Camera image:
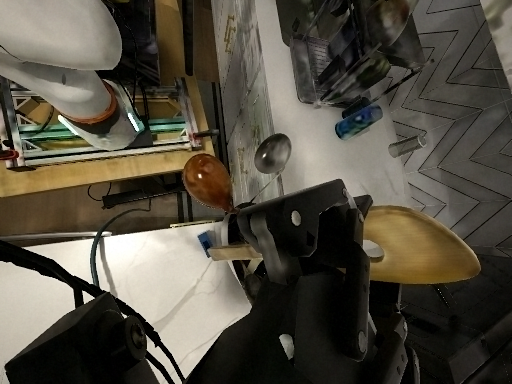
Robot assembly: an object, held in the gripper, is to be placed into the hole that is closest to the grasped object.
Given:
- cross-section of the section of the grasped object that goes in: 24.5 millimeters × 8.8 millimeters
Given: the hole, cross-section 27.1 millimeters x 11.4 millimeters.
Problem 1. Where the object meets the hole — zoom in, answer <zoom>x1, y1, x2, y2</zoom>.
<zoom>170, 190, 270, 290</zoom>
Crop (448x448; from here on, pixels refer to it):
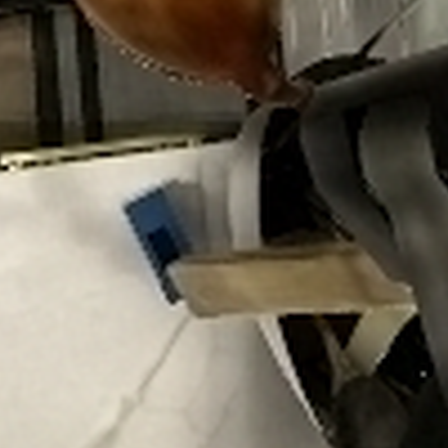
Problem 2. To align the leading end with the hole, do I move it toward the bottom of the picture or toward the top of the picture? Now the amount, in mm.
Can't tell exactly from this view: probably between 8.0 mm up and 2.0 mm down. I'd look again from closer, or from another side.
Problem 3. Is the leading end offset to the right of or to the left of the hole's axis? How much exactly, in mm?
Can't tell exactly from this view: probably between 2.0 mm left and 8.0 mm right. A closer look or another angle would help.
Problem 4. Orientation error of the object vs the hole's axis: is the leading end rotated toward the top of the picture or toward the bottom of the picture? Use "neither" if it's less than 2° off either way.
Down
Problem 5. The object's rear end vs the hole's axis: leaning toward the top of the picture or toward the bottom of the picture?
Up
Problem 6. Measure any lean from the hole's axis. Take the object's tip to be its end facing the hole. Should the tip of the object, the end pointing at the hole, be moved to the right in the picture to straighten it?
Yes
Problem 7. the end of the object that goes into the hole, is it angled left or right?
left
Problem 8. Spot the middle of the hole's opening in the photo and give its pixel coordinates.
(167, 252)
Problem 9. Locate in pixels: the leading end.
(186, 286)
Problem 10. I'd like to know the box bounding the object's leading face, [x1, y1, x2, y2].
[164, 256, 208, 316]
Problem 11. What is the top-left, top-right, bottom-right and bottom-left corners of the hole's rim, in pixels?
(146, 235), (166, 224), (188, 269), (168, 281)
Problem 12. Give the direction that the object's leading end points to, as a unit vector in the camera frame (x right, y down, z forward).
[-0.64, 0.29, 0.71]
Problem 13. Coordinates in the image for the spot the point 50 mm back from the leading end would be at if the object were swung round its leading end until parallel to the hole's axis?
(200, 310)
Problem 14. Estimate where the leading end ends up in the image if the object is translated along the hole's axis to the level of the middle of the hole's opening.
(167, 253)
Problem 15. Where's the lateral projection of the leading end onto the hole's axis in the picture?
(186, 285)
